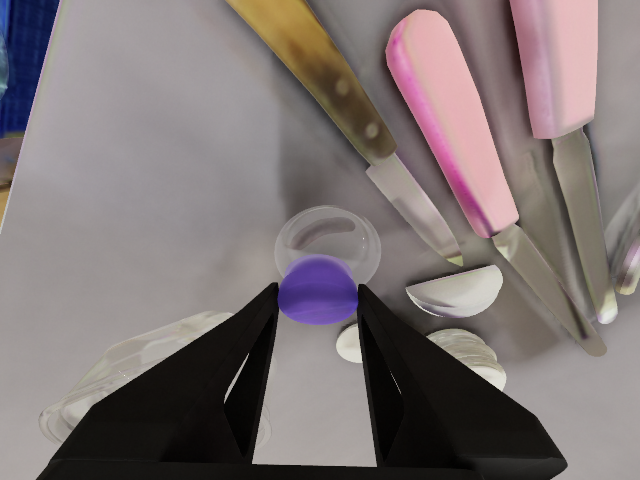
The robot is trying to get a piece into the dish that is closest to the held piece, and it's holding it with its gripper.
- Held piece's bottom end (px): [318, 277]
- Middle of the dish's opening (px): [327, 256]
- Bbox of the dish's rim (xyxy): [277, 208, 377, 295]
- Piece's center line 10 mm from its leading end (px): [318, 292]
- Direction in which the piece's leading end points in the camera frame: [0.02, -0.68, 0.73]
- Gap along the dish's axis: 6 mm
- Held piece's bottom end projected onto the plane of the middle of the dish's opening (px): [318, 270]
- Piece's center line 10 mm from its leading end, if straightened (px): [318, 288]
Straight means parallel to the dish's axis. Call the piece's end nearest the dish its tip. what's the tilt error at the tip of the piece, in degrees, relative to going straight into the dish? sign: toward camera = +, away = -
+17°
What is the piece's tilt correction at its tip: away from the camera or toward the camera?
The tip needs 17° away from the camera.
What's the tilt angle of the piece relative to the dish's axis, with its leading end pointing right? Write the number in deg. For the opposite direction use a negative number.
+2
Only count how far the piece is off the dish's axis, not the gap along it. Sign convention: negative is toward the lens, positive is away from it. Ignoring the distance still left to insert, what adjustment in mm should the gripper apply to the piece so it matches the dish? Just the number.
-10
